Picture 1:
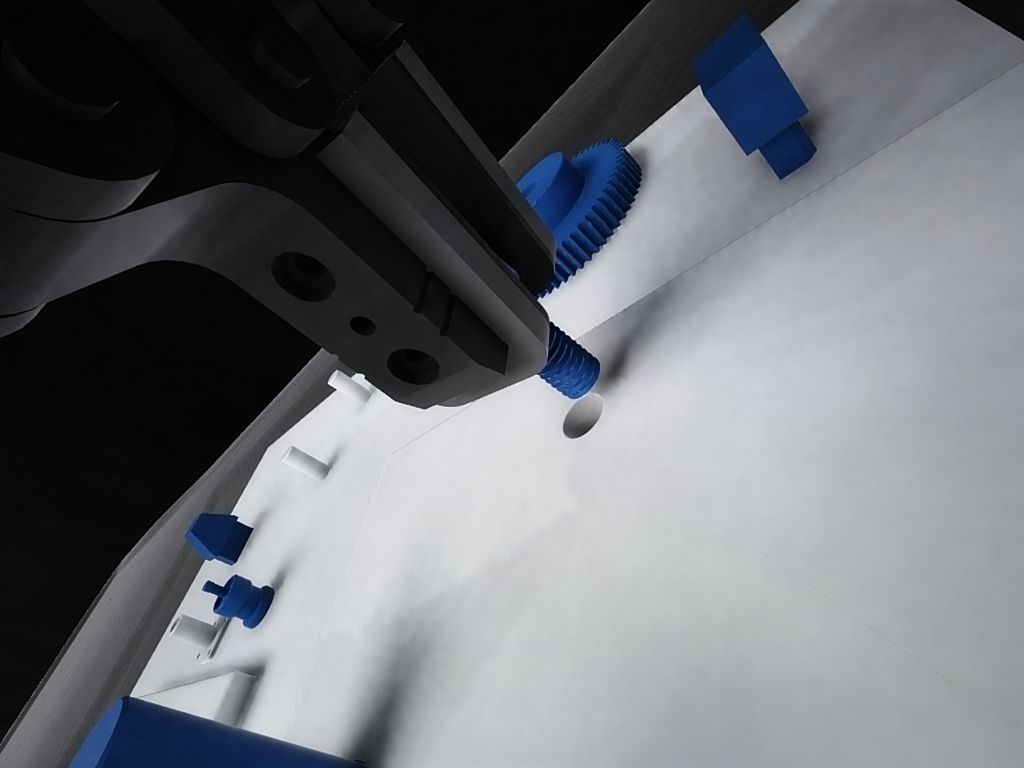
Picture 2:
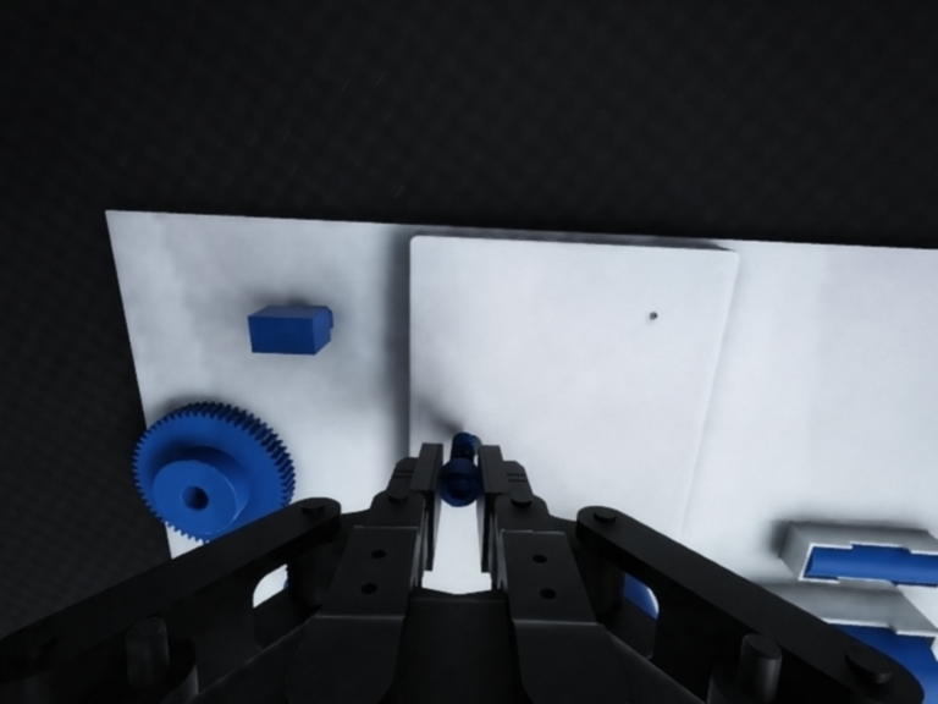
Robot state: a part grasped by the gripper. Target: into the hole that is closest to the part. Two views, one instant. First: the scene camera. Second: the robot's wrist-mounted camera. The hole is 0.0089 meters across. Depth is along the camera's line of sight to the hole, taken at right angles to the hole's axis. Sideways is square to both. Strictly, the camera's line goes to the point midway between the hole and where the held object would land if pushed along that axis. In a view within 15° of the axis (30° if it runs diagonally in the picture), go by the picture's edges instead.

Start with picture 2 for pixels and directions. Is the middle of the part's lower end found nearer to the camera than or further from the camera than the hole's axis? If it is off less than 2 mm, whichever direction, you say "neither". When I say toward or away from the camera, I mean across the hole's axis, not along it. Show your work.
Picture 2: leading end at [463, 441], hole at [470, 445]
Picture 1: leading end at [582, 378], hole at [582, 415]
Let g be the gap along the axis, d the offset away from picture 2's camera, and s the offset to the right in picture 2
s ≈ -2.4 mm
In picture 2 it looks -1.2 mm out along the axis: 0.5 g + 0.87 d + 0.01 s = -1.2
In picture 1 it looks 3.7 mm out along the axis: 0.83 g + 0.38 d - 0.41 s = 3.7
Solving: g = 5.3 mm, d = -4.4 mm
Answer: Nearer

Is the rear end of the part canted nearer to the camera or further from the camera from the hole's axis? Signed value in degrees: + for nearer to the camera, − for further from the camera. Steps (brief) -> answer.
If it were straight, the part would be seen about 29° from end-on
It's seen about 31° from end-on
Its rear end leans 31 - 29 = 2° further from the camera, so its leading end points nearer to the camera
Answer: -2

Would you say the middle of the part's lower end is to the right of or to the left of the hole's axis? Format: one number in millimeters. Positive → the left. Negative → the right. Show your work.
Leading end at [463, 441], hole at [470, 445]
Gap along the axis ≈ 5.3 mm
Pushed straight in, it lands at [464, 434]
Its miss has a component of 6.6 px to the left
Scale that way ≈ 2.71 px/mm
Offset = 6.6 / 2.71 = 2.4 mm
Answer: 2.4

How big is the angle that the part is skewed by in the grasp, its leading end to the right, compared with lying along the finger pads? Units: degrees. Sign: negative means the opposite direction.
3

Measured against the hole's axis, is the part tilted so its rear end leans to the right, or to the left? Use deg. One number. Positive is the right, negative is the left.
1

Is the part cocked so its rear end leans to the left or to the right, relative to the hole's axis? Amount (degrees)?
Right, 1°
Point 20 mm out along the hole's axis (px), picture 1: [498, 349]
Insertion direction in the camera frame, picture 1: [0.72, 0.55, 0.43]
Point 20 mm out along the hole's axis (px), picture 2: [466, 476]
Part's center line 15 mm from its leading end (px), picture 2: [461, 465]
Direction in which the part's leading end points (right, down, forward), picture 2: [0.04, -0.34, 0.94]
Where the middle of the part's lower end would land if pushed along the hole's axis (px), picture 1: [602, 395]

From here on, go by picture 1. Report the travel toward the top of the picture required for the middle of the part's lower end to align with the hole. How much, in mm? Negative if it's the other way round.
-4.9

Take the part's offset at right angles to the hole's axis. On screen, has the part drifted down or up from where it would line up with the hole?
Up
